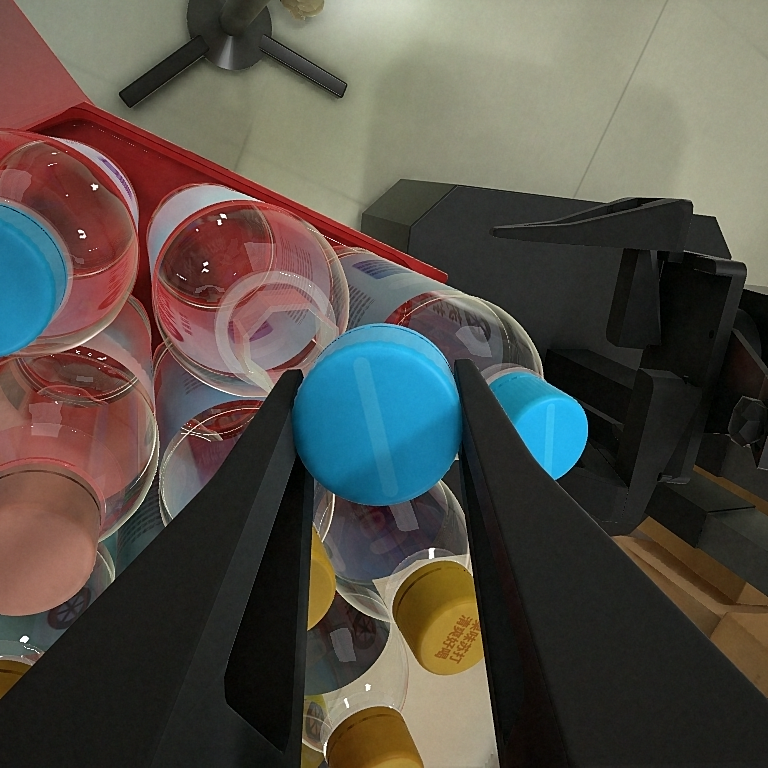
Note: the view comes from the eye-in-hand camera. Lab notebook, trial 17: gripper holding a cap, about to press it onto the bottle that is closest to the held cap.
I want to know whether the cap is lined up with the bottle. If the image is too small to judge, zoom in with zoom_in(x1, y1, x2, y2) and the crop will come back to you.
zoom_in(150, 240, 550, 640)
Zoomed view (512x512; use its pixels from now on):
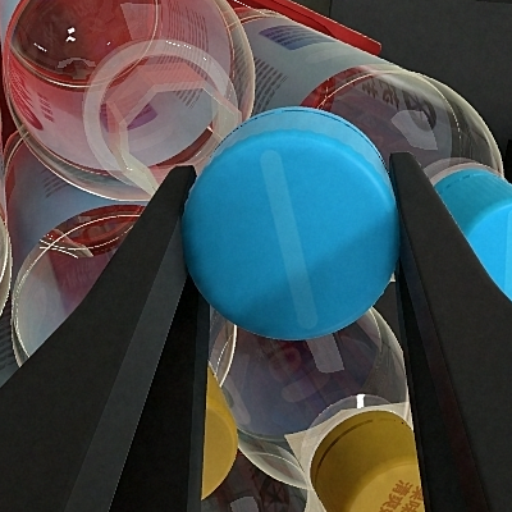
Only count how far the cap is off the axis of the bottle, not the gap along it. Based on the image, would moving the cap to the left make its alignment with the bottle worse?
No
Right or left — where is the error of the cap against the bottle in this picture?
Right
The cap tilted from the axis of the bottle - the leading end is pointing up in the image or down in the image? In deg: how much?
Down, 7°
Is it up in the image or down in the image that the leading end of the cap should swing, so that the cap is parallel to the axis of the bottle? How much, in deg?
Up, 7°
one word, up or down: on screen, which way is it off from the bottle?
down
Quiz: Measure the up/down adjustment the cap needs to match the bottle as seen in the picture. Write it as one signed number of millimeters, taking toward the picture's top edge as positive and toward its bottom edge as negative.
+1.6 mm
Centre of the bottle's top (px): (183, 142)
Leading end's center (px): (296, 202)
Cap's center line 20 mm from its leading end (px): (289, 240)
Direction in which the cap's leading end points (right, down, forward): [0.04, -0.23, 0.97]
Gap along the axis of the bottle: 31.1 mm
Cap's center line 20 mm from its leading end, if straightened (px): (348, 254)
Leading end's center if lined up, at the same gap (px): (229, 201)
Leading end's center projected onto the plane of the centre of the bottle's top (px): (239, 144)
